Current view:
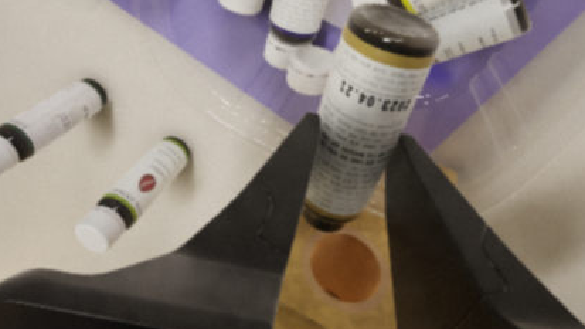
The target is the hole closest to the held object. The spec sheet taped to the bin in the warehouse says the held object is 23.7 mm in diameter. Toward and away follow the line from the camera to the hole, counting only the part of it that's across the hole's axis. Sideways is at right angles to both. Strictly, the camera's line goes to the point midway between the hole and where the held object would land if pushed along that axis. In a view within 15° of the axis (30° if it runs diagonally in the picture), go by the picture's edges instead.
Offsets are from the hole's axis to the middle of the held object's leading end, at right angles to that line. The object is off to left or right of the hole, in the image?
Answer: Left
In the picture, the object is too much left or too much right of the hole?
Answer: Too much left
